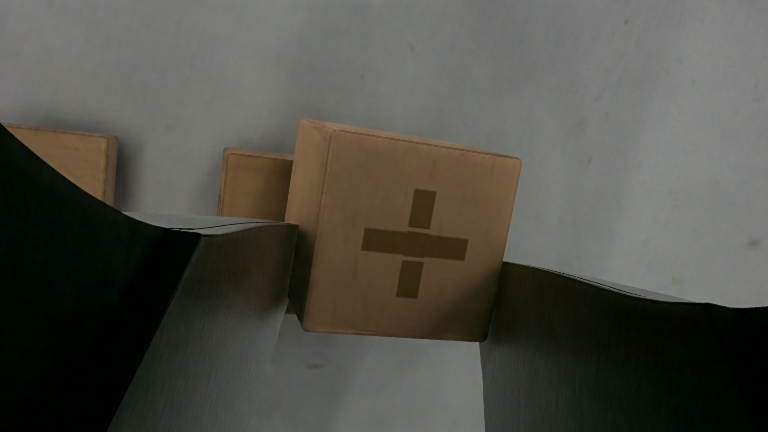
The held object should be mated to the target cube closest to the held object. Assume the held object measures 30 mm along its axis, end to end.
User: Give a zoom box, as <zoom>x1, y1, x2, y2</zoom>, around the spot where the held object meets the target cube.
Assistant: <zoom>190, 12, 610, 432</zoom>
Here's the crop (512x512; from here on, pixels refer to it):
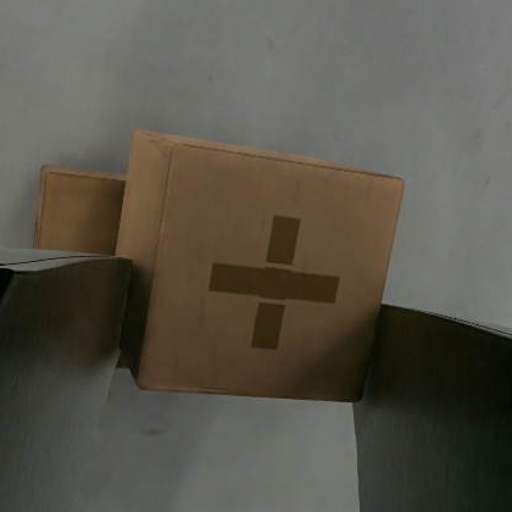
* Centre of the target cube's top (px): [133, 277]
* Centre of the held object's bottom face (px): [213, 238]
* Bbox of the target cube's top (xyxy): [23, 170, 237, 376]
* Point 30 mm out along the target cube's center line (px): [166, 321]
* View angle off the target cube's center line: 13°
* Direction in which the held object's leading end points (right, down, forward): [-0.28, -0.19, 0.94]
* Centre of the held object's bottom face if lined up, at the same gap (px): [135, 281]
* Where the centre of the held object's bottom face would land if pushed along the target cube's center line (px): [208, 235]
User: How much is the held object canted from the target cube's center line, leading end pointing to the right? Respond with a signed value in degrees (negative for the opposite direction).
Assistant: -1
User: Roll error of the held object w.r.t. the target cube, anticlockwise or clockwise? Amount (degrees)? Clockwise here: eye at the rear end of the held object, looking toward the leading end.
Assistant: Clockwise, 1°
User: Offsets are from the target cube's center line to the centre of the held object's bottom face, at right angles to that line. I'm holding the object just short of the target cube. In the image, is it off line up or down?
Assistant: up
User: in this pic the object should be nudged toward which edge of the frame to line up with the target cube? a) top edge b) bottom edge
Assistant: b
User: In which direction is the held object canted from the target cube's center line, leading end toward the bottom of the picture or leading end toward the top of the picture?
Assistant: Up
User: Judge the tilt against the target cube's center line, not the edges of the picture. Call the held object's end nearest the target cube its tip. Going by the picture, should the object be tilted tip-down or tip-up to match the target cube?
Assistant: tip-down
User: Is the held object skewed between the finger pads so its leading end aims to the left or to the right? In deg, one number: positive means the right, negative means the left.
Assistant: -17
